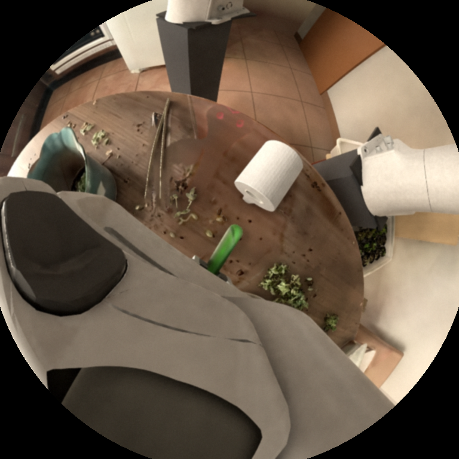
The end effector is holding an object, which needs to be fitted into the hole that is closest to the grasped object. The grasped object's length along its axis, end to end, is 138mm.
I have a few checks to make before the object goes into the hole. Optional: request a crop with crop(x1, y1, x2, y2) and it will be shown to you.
crop(190, 190, 320, 320)
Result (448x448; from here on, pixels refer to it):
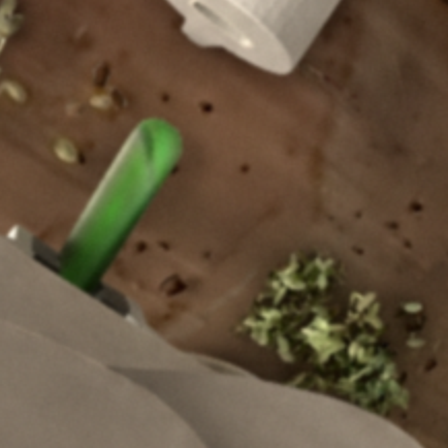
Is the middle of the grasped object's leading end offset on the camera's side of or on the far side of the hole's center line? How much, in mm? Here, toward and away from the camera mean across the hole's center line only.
Hard to tell from this view: somewhere between 8.0 mm to the camera's side and 3.0 mm to the far side. A closer look or another angle would help.
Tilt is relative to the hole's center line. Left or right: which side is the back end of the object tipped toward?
Right
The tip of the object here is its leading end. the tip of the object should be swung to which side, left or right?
right
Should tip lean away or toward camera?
toward
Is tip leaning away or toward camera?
away
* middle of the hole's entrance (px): [221, 23]
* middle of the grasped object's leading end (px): [168, 124]
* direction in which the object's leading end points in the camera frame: [0.54, -0.83, 0.15]
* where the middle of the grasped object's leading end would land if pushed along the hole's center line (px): [235, 32]
